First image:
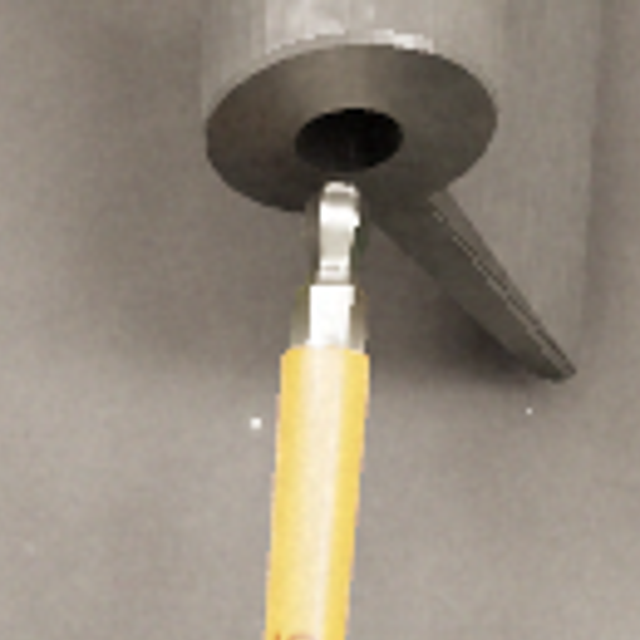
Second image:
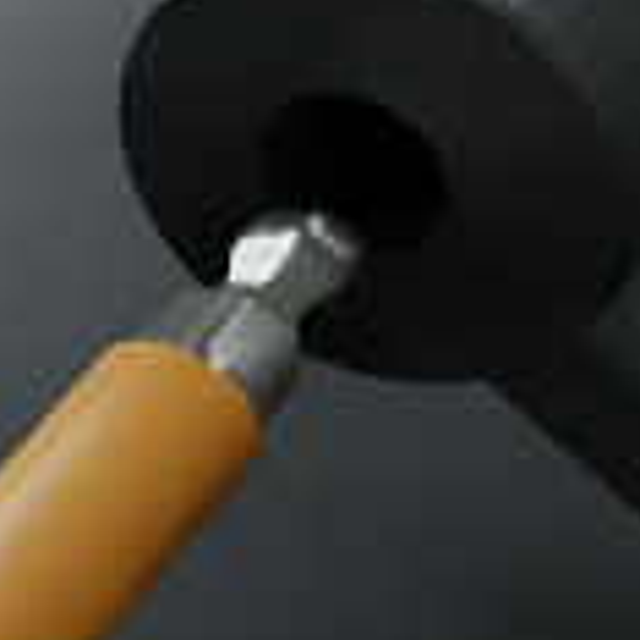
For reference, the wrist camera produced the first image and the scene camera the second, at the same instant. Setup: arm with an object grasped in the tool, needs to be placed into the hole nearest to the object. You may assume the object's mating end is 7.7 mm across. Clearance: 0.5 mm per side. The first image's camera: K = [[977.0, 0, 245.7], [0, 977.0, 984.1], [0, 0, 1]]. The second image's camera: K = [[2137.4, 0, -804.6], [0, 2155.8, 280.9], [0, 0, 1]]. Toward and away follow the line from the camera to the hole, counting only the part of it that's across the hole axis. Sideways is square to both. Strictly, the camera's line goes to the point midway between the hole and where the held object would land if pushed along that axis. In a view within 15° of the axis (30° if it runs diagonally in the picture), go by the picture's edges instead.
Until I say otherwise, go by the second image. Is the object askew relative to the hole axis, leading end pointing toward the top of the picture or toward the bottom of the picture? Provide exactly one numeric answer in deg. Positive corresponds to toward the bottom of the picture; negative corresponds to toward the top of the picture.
-3
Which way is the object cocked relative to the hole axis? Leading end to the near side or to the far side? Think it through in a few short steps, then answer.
Leading end at [325, 240]
10 mm back along its center line: [205, 378]
If it were straight, that would be at [209, 356]
The difference has a component of 20.6 px to the far side
At about 15.78 px/mm, that's 20.6 / 15.78 = 1.3 mm
Its tail end leans asin(1.3 / 10) = 7° that way, so its leading end points to the near side
=> Near side
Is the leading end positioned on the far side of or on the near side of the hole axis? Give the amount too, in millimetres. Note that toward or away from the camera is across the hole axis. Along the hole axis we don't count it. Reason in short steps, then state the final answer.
The second image: leading end at [325, 240], hole at [349, 174]
The first image: leading end at [339, 191], hole at [348, 141]
Let g be the gap along the axis, d the offset away from the second image's camera, and s the offset downward in the second image
s ≈ 1.3 mm
In the second image it looks 2.9 mm out along the axis: 0.67 g + 0.74 d - 0.01 s = 2.9
In the first image it looks -0.7 mm across the axis (right is positive): -0.86 d + 0.51 s = -0.7
Solving: g = 2.6 mm, d = 1.6 mm
=> 1.6 mm to the far side
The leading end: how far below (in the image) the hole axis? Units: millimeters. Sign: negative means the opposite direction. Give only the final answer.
1.3
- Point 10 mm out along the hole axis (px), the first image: [346, 284]
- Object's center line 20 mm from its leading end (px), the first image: [318, 462]
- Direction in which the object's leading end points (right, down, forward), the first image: [0.06, -0.93, -0.36]
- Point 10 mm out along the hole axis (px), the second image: [233, 287]
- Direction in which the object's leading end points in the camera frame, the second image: [0.71, -0.62, 0.32]
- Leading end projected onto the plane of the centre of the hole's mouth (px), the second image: [353, 212]
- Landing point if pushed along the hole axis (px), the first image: [339, 156]
